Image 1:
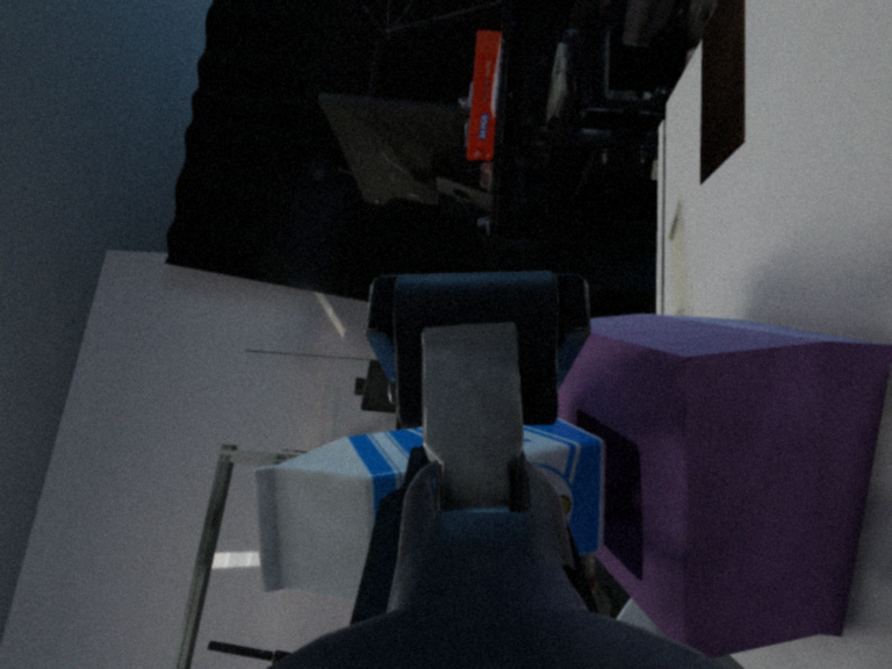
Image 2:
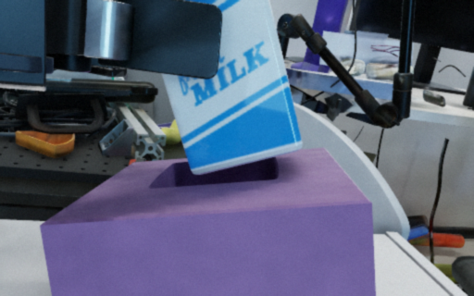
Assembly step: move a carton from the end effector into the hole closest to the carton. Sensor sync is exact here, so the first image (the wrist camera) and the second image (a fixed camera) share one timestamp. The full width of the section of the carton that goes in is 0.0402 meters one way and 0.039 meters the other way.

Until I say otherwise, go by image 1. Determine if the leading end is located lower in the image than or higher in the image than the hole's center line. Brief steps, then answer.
Leading end at (573, 474), hole at (606, 487)
Gap along the axis ≈ 6.1 mm
Pushed straight in, it lands at (589, 472)
Its miss has a component of 17.7 px up in the image
Scale that way ≈ 3.02 px/mm
Offset = 17.7 / 3.02 = 5.9 mm
Answer: Higher

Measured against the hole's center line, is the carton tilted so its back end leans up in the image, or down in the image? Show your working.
Leading end at (573, 474)
50 mm back along its center line: (441, 498)
If it were straight, that would be at (435, 495)
The difference has a component of 4.6 px down in the image
At about 3.14 px/mm, that's 4.6 / 3.14 = 1.5 mm
Its back end leans asin(1.5 / 50) = 2° that way, so its leading end points up in the image
Answer: Down

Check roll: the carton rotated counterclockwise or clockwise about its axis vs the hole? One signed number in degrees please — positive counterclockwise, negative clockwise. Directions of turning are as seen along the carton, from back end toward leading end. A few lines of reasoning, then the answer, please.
Across its leading end, its midline runs from (573, 524) to (574, 423)
Matched to the hole, that would run from (573, 525) to (573, 423)
So it's rolled about 1° clockwise
Answer: -1

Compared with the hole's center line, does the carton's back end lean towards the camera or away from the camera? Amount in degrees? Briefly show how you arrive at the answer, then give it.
If it were straight, the carton would be seen about 69° from end-on
It's seen about 59° from end-on
Its back end leans 69 - 59 = 10° towards the camera, so its leading end points away from the camera
Answer: 10° towards

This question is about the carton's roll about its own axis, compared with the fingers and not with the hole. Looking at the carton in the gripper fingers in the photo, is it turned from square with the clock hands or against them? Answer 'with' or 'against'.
with

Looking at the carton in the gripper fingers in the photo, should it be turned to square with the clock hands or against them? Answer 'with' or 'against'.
against

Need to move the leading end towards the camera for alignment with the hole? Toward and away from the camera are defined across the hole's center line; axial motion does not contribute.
Yes
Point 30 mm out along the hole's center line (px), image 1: (520, 501)
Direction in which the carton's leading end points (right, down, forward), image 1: [0.94, -0.07, 0.34]
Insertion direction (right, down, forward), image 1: [0.98, -0.09, 0.17]
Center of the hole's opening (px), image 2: (218, 169)
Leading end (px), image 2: (249, 151)
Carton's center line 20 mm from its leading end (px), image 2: (235, 100)
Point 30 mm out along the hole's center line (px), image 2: (210, 90)
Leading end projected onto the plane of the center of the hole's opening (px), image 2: (250, 167)
